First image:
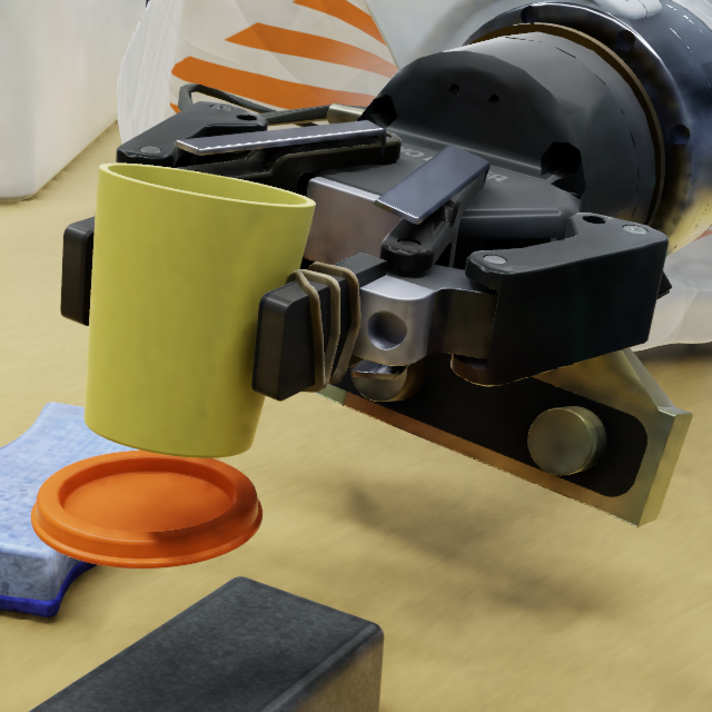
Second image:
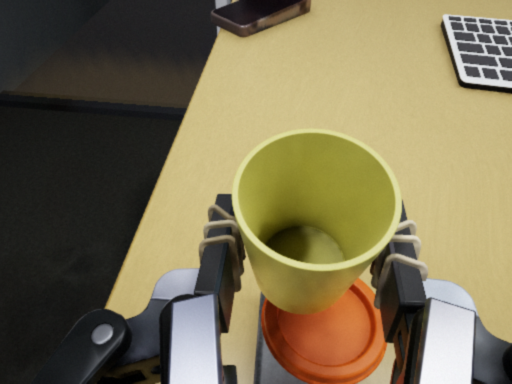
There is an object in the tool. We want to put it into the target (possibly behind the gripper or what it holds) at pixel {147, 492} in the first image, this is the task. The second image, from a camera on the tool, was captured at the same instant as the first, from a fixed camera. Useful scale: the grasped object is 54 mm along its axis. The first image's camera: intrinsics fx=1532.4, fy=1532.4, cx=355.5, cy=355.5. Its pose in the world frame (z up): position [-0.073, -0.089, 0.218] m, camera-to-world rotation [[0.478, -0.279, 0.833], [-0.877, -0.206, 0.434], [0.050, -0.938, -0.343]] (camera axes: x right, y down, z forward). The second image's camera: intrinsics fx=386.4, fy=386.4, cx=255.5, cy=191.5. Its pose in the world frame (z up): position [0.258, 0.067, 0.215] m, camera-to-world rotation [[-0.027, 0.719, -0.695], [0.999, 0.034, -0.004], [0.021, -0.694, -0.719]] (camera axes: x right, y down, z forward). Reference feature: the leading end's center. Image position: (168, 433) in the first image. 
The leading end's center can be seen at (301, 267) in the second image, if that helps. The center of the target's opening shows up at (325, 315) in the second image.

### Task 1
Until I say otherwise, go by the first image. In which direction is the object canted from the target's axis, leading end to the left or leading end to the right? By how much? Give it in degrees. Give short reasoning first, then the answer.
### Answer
Leading end at (168, 433)
50 mm back along its center line: (205, 202)
If it were straight, that would be at (170, 205)
The difference has a component of 35.3 px to the right
At about 4.92 px/mm, that's 35.3 / 4.92 = 7.2 mm
Its tail end leans asin(7.2 / 50) = 8° that way, so its leading end points to the left
=> Left, 8°
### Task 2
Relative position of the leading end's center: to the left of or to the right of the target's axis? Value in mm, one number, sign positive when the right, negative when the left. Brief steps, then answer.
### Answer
Leading end at (168, 433), target at (147, 492)
Gap along the axis ≈ 20.5 mm
Pushed straight in, it lands at (167, 519)
Its miss has a component of 20.3 px to the right
Scale that way ≈ 4.55 px/mm
Offset = 20.3 / 4.55 = 4.5 mm
=> +4.5
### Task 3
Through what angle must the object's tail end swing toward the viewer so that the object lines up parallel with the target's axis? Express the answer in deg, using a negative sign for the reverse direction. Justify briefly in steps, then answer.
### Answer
If it were straight, the object would be seen about 67° from end-on
It's seen about 75° from end-on
Its tail end leans 75 - 67 = 8° away from the viewer, so its leading end points toward the viewer
=> +8
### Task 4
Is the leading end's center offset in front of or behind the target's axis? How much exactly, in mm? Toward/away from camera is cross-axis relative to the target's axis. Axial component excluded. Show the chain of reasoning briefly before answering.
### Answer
The first image: leading end at (168, 433), target at (147, 492)
The second image: leading end at (301, 267), target at (325, 315)
Let g be the gap along the axis, d the offset away from the first image's camera, and s the offset to the right in the first image
s ≈ 4.5 mm
In the first image it looks 12.5 mm out along the axis: 0.9 g + 0.43 d = 12.5
In the second image it looks -14.2 mm across the axis (right is positive): 0.84 d - 0.54 s = -14.2
Solving: g = 20.6 mm, d = -14.0 mm
=> In front, 14.0 mm
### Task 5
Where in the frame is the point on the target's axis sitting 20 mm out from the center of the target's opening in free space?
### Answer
(147, 410)
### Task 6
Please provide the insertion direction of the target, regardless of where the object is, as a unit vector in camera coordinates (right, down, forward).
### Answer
[-0.05, 0.94, 0.34]
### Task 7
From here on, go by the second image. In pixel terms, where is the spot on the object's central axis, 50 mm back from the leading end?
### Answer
(314, 198)
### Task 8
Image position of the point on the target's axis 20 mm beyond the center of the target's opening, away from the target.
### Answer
(334, 289)
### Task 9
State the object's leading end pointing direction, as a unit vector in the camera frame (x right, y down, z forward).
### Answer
[0.03, 0.55, 0.84]
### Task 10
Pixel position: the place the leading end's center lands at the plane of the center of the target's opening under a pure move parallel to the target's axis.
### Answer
(296, 294)
